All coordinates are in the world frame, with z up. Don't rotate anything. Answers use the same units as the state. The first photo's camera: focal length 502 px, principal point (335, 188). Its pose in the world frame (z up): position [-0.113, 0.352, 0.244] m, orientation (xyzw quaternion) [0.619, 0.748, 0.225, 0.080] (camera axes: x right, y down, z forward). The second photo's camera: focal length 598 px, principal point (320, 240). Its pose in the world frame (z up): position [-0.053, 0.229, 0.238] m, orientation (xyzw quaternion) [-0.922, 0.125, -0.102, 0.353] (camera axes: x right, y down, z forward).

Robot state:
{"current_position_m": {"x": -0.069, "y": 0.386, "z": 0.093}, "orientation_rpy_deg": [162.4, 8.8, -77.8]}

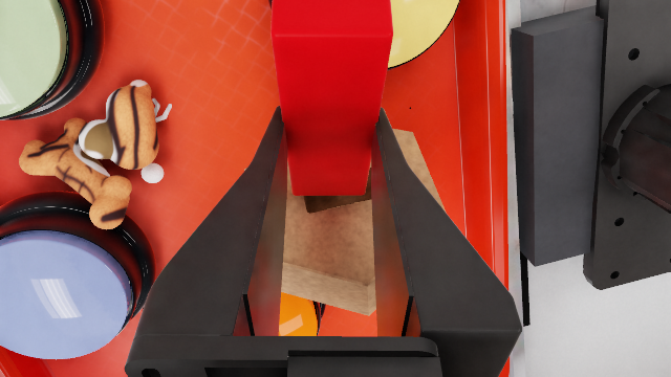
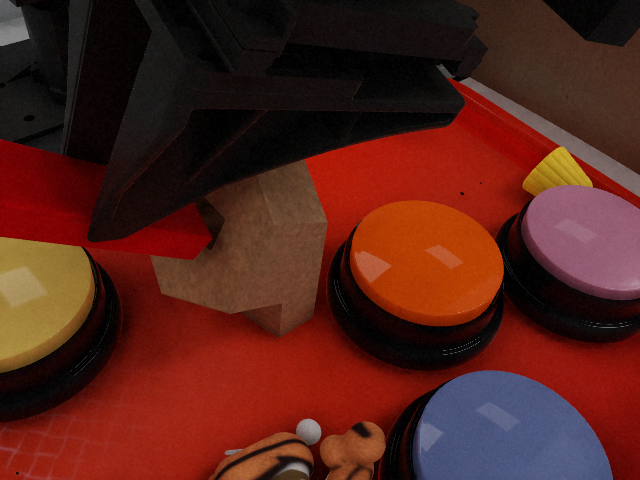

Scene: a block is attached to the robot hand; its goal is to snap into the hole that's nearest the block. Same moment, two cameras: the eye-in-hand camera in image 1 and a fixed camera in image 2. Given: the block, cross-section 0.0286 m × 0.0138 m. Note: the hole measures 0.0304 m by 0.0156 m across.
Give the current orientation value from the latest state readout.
[162.4, 8.8, -77.8]
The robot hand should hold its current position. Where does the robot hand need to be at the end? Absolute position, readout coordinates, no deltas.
{"x": -0.069, "y": 0.386, "z": 0.093}
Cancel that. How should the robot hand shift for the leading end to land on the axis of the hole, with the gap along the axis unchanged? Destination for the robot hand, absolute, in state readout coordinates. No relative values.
{"x": -0.070, "y": 0.390, "z": 0.094}
